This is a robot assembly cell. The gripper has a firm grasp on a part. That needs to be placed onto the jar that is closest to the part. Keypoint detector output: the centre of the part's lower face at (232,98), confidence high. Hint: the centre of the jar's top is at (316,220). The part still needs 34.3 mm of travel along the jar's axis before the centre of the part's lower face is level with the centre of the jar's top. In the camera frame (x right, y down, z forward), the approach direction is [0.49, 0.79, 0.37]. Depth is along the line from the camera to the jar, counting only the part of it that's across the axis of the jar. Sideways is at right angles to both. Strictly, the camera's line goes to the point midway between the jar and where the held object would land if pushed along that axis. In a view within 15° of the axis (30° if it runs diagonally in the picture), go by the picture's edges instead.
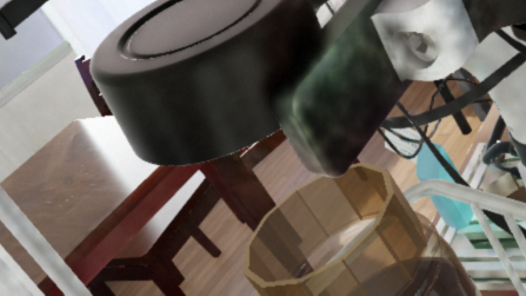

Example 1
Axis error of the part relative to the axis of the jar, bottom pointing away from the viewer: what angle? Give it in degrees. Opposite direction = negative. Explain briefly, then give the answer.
If it were straight, the part would be seen about 72° from end-on
It's seen about 65° from end-on
Its top leans 72 - 65 = 7° toward the viewer, so its bottom points away from the viewer
Answer: +7

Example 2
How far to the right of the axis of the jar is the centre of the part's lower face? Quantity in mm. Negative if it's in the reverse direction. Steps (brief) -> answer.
Bottom at (232,98), jar at (316,220)
Gap along the axis ≈ 34.3 mm
Pushed straight on, it lands at (316,220)
Its miss has a component of 0.2 px to the right
Scale that way ≈ 4.56 px/mm
Offset = 0.2 / 4.56 = 0.0 mm
Answer: 0.0

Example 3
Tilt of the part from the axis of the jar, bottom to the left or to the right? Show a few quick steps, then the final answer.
Bottom at (232,98)
10 mm back along its center line: (213,56)
If it were straight, that would be at (205,58)
The difference has a component of 7.0 px to the right
At about 5.05 px/mm, that's 7.0 / 5.05 = 1.4 mm
Its top leans asin(1.4 / 10) = 8° that way, so its bottom points to the left
Answer: left

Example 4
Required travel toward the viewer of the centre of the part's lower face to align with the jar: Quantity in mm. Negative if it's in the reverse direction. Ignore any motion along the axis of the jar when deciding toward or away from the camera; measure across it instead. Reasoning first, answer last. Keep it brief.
Bottom at (232,98), jar at (316,220)
Gap along the axis ≈ 34.3 mm
Pushed straight on, it lands at (316,220)
Its miss has a component of 0.1 px toward the viewer
Scale that way ≈ 2.19 px/mm
Offset = 0.1 / 2.19 = 0.0 mm
Answer: 0.0

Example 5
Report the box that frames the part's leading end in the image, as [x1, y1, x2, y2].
[132, 40, 334, 166]

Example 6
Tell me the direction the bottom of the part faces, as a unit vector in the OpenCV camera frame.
[0.33, 0.83, 0.46]
